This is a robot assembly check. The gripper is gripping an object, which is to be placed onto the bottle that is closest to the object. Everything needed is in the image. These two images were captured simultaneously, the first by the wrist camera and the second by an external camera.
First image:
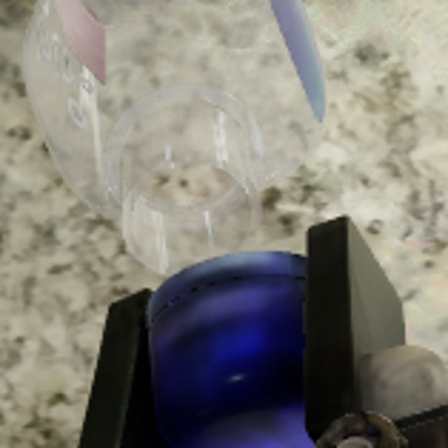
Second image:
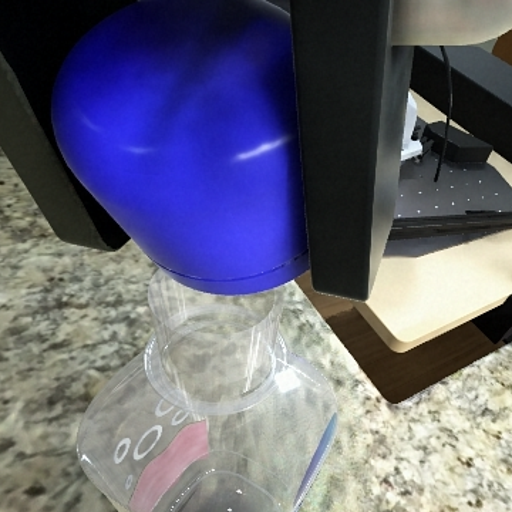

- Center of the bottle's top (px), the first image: (192, 218)
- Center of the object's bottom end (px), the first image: (244, 300)
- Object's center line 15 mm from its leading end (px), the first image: (255, 397)
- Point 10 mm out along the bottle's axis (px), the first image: (196, 252)
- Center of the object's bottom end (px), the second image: (245, 204)
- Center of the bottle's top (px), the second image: (219, 291)
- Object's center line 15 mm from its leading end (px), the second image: (202, 111)
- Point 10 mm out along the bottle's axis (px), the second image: (218, 252)
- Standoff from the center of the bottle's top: 24 mm
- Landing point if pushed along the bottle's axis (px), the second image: (240, 311)
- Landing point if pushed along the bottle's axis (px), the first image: (227, 215)
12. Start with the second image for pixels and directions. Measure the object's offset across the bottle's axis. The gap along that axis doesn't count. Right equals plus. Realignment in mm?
-4 mm
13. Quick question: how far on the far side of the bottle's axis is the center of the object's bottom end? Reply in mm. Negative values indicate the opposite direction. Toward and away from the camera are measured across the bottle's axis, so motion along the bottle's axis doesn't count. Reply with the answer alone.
-5
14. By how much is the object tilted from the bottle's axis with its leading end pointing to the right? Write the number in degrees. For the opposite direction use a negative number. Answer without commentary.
20
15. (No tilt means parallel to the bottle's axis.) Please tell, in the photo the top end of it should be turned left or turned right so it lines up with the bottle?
right
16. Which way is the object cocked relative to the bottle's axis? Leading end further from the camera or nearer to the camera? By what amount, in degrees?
Further, 16°
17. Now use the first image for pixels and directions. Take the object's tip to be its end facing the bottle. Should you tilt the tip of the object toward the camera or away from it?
away
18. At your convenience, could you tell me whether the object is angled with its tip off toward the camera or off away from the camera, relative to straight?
Toward
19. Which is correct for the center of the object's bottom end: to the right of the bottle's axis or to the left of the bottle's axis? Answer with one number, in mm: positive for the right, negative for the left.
6
